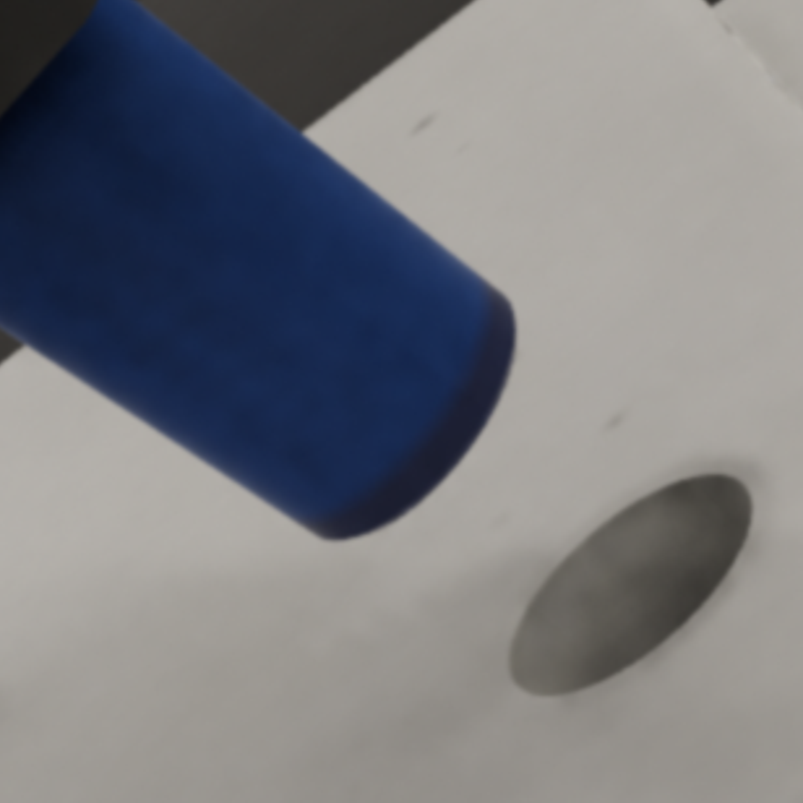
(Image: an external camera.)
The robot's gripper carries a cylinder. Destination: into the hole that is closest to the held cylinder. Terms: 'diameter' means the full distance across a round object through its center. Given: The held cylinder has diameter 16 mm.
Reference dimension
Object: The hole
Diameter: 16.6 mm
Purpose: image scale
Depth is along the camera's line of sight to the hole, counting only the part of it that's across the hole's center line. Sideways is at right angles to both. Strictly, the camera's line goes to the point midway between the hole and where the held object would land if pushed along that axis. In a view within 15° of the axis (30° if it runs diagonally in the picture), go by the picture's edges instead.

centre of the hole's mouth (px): x=627, y=581
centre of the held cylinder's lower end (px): x=415, y=418
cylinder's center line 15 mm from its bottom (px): x=153, y=228
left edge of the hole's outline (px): x=514, y=682
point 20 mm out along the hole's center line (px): x=360, y=308
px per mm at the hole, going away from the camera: 7.6
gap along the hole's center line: 14.1 mm
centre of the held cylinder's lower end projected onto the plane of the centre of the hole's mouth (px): x=600, y=602

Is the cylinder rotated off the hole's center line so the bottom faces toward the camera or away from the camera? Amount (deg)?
3.9° away

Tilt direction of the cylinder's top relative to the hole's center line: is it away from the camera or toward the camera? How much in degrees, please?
3.9° toward

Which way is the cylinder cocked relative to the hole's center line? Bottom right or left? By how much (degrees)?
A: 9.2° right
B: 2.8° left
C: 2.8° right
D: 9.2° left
A
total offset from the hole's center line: 2.0 mm
